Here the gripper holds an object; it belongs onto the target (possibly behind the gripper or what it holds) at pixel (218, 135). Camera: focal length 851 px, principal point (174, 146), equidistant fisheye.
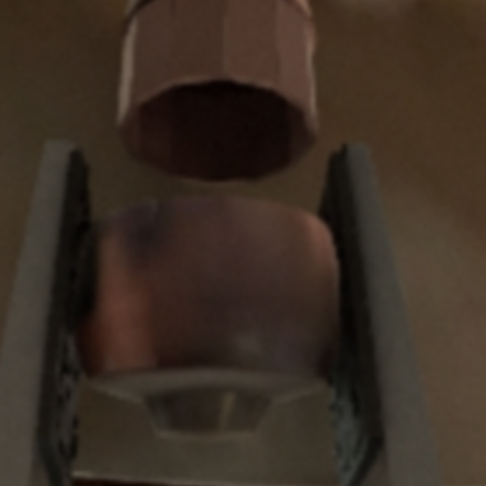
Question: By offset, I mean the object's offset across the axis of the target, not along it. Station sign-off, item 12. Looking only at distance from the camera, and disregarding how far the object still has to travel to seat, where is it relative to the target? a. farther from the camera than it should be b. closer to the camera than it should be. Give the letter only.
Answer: b

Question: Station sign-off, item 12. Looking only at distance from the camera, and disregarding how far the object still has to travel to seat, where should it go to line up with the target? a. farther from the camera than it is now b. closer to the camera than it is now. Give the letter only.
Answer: a

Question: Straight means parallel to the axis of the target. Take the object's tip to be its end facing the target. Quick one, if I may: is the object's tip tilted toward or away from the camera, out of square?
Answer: Toward

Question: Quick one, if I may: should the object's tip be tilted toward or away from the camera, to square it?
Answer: Away
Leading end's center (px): (208, 241)
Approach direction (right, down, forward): [0.03, -0.84, 0.55]
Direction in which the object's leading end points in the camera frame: [0.02, -0.90, 0.43]
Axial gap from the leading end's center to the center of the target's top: 21.4 mm
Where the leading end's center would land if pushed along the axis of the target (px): (209, 129)
